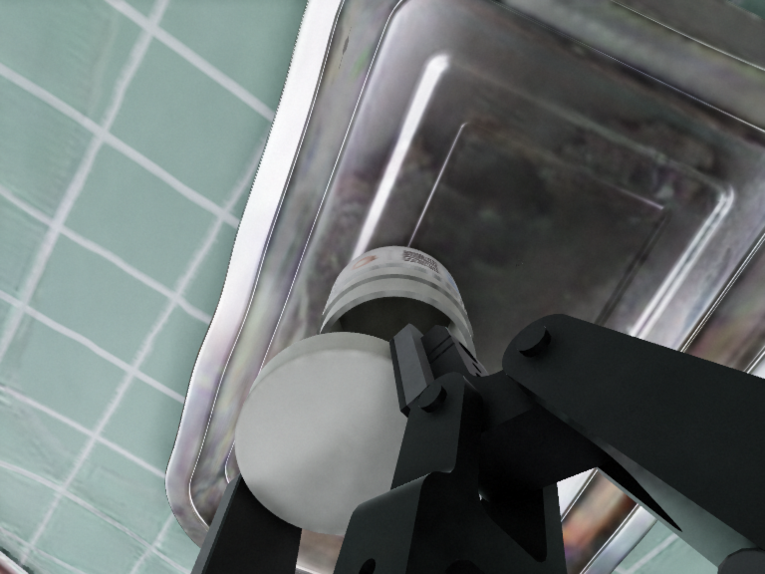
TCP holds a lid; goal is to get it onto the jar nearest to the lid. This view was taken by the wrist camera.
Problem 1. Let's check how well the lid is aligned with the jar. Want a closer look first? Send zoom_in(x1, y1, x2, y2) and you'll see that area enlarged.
zoom_in(150, 124, 600, 574)
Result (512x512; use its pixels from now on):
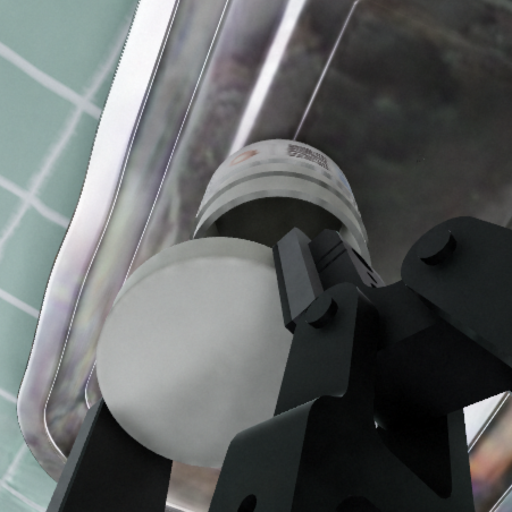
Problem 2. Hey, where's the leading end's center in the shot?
(220, 340)
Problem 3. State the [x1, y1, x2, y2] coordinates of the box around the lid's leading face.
[108, 236, 331, 433]
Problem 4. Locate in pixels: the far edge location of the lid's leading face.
(212, 433)
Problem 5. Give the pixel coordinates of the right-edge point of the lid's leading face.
(330, 347)
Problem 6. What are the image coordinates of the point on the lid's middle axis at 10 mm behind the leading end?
(218, 365)
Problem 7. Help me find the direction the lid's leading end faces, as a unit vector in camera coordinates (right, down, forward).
[-0.04, -0.27, 0.96]
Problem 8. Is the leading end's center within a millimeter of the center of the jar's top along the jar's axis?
No
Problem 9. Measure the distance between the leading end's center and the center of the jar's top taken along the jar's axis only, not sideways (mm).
8.9 mm
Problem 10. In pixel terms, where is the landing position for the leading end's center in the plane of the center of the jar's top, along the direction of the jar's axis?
(224, 319)
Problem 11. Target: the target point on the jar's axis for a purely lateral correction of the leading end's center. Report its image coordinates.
(277, 295)
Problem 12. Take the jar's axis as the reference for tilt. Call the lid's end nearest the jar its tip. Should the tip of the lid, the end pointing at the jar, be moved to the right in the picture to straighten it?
Yes
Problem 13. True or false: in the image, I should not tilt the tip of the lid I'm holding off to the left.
True
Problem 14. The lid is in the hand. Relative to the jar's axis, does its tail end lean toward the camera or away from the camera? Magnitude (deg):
Toward, 4°
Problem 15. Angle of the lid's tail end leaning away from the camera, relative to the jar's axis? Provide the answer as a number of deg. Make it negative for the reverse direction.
-4
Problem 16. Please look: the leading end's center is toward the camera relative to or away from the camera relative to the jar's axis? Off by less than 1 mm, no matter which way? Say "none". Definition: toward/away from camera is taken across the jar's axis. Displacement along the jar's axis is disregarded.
Away
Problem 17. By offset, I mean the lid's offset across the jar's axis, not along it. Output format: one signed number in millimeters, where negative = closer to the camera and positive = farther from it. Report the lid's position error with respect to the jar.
13.8
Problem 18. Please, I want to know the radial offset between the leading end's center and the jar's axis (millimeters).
18.5 mm
